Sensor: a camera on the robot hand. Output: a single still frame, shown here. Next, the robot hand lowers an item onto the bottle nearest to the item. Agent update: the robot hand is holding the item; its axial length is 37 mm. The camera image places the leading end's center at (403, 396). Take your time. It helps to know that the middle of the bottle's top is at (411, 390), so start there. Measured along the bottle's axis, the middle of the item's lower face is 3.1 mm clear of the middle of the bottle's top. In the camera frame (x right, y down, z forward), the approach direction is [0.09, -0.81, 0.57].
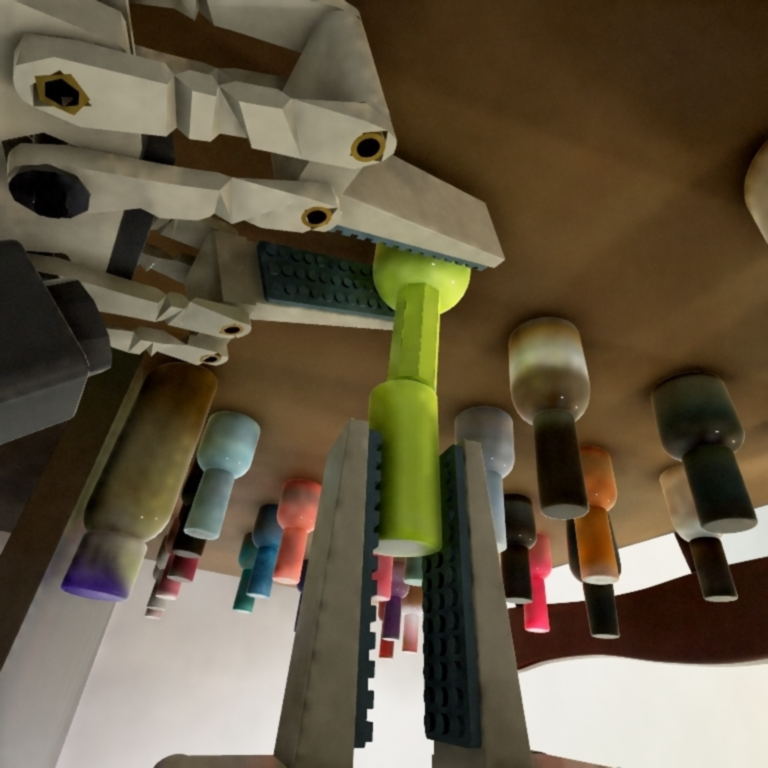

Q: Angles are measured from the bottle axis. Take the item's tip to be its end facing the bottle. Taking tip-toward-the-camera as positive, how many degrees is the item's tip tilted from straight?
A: 3 degrees
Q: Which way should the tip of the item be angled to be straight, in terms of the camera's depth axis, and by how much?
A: Away from the camera, 3°
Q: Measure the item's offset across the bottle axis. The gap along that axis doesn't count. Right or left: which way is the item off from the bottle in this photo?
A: It's off to the left.
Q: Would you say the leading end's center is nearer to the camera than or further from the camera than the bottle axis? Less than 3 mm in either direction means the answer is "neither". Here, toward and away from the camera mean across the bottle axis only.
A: neither
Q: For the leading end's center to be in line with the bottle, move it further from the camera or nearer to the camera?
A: further
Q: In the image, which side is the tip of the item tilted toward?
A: Left
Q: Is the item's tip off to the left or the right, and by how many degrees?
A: The left, 3°
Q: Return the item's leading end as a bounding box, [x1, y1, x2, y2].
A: [369, 378, 437, 412]
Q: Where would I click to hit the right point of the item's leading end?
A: (437, 397)
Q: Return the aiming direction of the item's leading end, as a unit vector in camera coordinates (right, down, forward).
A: [0.04, -0.85, 0.52]
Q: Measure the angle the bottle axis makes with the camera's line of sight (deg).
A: 56°
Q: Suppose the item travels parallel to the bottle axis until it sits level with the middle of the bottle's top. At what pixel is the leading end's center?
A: (404, 385)
